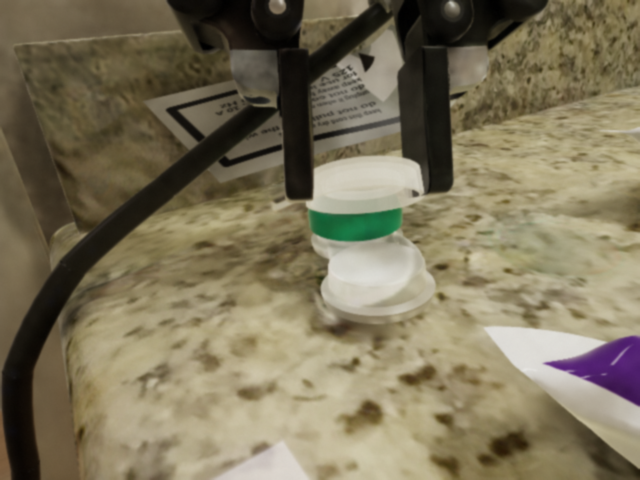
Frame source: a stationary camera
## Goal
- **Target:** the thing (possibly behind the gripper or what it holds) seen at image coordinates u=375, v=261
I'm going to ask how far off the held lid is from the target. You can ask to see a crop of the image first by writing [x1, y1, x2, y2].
[270, 140, 450, 320]
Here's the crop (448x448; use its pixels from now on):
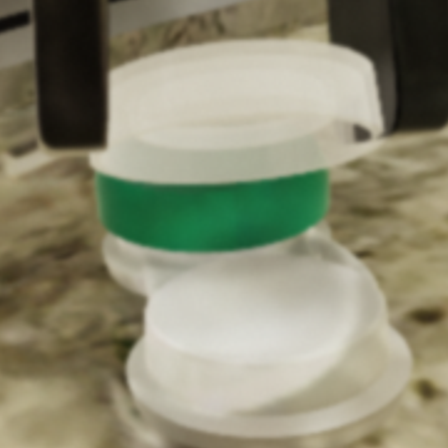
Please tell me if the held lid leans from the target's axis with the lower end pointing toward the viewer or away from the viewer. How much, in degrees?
34° toward
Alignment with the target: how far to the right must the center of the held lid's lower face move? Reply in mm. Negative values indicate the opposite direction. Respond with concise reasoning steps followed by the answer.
Lower end at (235, 154), target at (263, 301)
Gap along the axis ≈ 16.5 mm
Pushed straight on, it lands at (242, 288)
Its miss has a component of 20.2 px to the left
Scale that way ≈ 8.84 px/mm
Offset = 20.2 / 8.84 = 2.3 mm
So: 2.3
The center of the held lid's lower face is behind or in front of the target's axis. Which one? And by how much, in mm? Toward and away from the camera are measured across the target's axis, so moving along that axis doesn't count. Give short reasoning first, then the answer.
Lower end at (235, 154), target at (263, 301)
Gap along the axis ≈ 16.5 mm
Pushed straight on, it lands at (242, 288)
Its miss has a component of 14.0 px away from the viewer
Scale that way ≈ 4.11 px/mm
Offset = 14.0 / 4.11 = 3.4 mm
So: 3.4 mm behind
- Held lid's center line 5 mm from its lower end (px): (232, 110)
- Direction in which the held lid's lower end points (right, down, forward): [0.06, 0.99, -0.16]
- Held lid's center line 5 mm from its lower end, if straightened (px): (233, 110)
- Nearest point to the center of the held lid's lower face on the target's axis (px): (257, 164)
